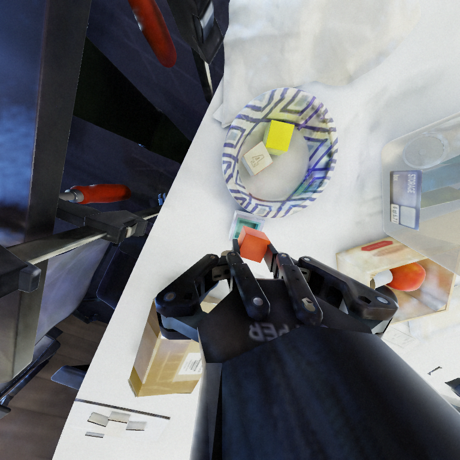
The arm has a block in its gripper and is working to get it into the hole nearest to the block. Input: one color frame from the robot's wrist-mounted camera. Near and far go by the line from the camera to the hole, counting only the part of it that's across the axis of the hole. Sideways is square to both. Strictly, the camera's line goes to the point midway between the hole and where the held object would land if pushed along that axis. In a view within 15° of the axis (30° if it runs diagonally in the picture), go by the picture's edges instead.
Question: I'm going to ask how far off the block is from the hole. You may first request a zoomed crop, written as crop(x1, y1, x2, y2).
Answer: crop(190, 190, 290, 290)
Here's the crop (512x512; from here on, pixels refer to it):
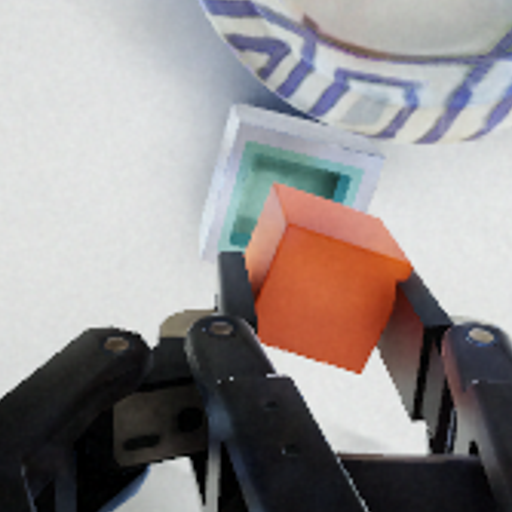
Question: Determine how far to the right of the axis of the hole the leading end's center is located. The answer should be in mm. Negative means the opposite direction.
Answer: 0.6
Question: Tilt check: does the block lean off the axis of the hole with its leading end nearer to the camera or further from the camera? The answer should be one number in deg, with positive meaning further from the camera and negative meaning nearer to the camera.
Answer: 0
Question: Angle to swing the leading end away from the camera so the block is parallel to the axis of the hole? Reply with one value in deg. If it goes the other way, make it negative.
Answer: 0
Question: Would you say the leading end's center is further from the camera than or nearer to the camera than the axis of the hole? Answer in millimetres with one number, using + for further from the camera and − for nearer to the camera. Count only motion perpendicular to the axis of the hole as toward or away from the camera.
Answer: -0.1
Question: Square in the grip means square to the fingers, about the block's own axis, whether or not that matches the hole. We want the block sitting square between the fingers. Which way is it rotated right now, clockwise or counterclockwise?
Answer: Right now it's rotated clockwise, by 17°.
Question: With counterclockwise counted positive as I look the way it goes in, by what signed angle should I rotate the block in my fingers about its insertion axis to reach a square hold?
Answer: 17°
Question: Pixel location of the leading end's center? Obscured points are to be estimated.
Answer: (306, 249)
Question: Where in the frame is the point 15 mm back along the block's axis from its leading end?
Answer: (315, 273)
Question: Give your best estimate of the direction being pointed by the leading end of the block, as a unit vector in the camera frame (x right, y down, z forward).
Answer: [-0.01, -0.32, 0.95]
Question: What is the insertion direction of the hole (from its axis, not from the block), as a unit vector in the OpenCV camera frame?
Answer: [-0.01, -0.32, 0.95]
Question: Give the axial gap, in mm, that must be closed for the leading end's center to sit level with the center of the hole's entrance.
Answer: Unclear at this size: about 16 to 38 mm. A closer look would help.
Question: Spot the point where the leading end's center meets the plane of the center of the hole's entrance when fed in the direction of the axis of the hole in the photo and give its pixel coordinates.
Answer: (290, 209)
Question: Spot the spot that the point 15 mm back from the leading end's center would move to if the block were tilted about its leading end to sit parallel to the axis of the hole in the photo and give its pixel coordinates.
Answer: (315, 273)
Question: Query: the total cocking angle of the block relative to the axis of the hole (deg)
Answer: 0
